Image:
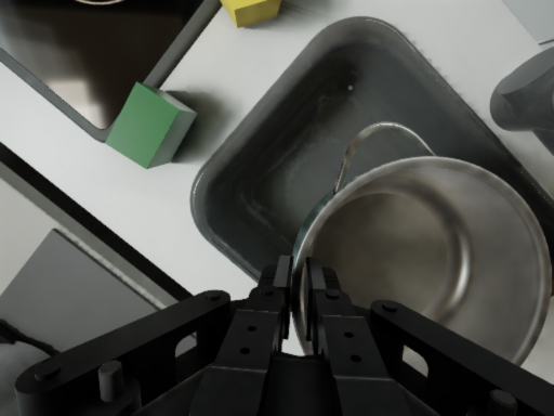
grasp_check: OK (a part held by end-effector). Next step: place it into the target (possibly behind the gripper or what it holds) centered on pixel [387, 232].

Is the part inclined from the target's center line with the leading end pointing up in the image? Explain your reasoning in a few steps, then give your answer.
Leading end at (379, 262)
50 mm back along its center line: (422, 290)
If it were straight, that would be at (411, 305)
The difference has a component of 14.2 px up in the image
At about 1.98 px/mm, that's 14.2 / 1.98 = 7.2 mm
Its tail end leans asin(7.2 / 50) = 8° that way, so its leading end points down in the image
Answer: no
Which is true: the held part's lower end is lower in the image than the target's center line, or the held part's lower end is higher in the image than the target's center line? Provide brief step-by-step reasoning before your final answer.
Leading end at (379, 262), target at (387, 232)
Gap along the axis ≈ 23.1 mm
Pushed straight in, it lands at (369, 248)
Its miss has a component of 17.1 px down in the image
Scale that way ≈ 1.4 px/mm
Offset = 17.1 / 1.4 = 12.2 mm
Answer: lower
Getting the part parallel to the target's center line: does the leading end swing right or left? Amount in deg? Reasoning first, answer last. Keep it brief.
Leading end at (379, 262)
50 mm back along its center line: (422, 290)
If it were straight, that would be at (411, 305)
The difference has a component of 9.2 px right
At about 2.18 px/mm, that's 9.2 / 2.18 = 4.2 mm
Its tail end leans asin(4.2 / 50) = 5° that way, so its leading end points left
Answer: right, 5 degrees
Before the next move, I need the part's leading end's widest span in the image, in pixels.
161 px
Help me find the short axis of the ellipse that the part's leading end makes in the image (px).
152 px
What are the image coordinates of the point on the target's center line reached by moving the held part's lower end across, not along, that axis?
(399, 243)
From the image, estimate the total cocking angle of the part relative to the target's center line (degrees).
10 degrees
